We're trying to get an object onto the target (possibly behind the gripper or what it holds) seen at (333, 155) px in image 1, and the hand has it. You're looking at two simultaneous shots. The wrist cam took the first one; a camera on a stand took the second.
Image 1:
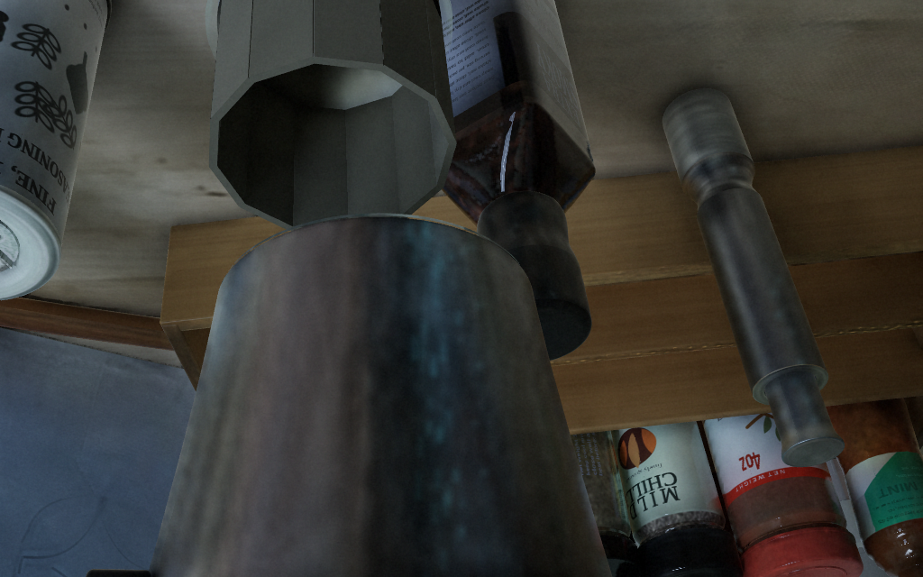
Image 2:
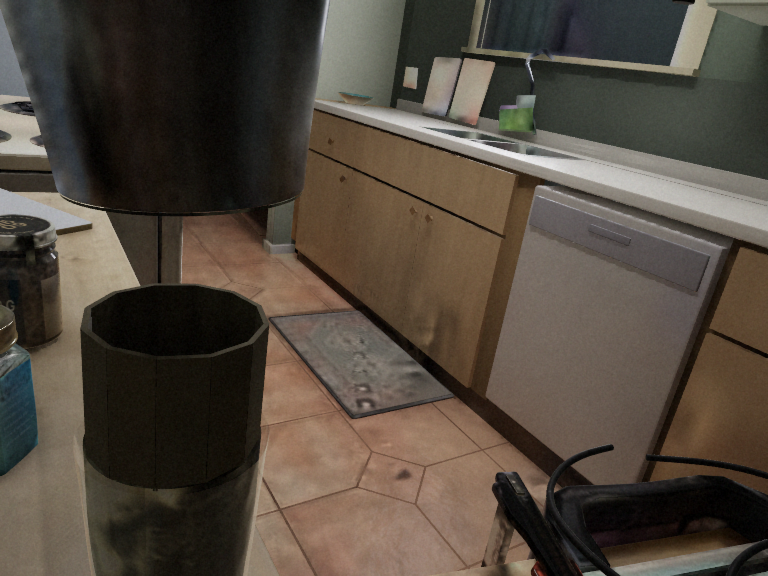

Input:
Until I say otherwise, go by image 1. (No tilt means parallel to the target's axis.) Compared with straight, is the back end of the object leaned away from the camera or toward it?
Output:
Away from the camera

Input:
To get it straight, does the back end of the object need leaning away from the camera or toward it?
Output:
Toward the camera

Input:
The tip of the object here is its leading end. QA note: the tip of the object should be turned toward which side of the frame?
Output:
Left
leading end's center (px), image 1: x=377, y=308
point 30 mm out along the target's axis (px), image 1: x=335, y=292
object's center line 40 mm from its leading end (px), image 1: x=378, y=566
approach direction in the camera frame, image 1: [-0.09, -0.79, 0.61]
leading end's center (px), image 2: x=188, y=187
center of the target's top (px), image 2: x=179, y=315
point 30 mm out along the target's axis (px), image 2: x=182, y=194
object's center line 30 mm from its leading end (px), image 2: x=177, y=32
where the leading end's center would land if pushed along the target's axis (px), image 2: x=184, y=327
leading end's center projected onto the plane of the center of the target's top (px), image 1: x=369, y=155
